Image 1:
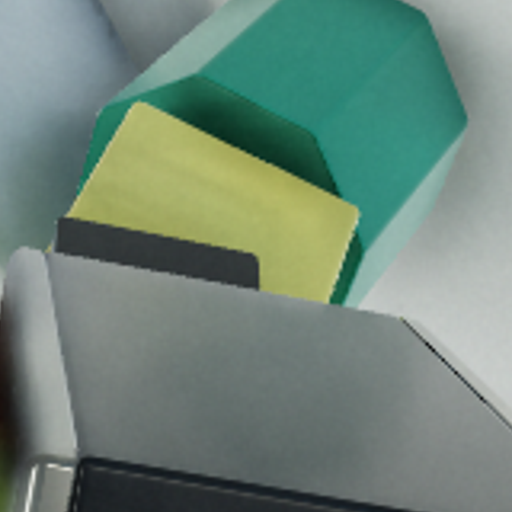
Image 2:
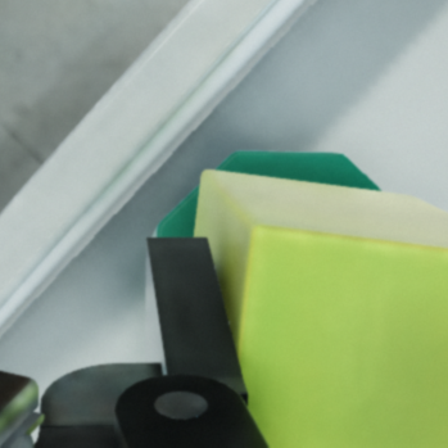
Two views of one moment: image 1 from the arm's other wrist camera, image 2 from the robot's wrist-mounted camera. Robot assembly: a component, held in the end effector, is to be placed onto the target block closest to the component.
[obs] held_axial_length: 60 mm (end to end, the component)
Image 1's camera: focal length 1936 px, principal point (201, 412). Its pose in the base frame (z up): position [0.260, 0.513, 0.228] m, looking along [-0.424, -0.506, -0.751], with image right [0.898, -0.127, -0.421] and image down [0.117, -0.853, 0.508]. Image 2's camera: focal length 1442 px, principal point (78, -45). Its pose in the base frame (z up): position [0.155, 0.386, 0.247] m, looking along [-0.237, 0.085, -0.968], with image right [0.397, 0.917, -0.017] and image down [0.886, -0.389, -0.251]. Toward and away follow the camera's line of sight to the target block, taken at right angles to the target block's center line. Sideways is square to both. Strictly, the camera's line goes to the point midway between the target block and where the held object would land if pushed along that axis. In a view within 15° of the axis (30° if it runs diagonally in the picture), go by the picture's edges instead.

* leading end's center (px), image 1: (203, 247)
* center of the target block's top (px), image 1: (216, 231)
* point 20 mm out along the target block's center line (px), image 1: (142, 308)
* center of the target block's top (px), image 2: (291, 285)
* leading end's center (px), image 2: (296, 286)
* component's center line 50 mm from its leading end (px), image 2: (369, 371)
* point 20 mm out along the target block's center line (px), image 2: (311, 280)
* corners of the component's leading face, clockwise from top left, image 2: (201, 167), (415, 195), (391, 407), (175, 379)
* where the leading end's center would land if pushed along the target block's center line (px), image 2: (292, 287)
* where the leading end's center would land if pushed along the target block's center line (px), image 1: (218, 231)

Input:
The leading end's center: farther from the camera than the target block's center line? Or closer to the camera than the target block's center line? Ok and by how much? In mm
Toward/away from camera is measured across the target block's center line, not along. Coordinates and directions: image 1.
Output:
closer, 0.2 mm

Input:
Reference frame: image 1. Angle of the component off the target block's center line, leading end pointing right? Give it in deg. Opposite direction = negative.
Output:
-10

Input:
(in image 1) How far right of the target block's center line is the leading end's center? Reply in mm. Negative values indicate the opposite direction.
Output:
0.3

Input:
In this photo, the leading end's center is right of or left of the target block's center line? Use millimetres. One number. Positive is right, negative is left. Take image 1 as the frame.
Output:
0.3
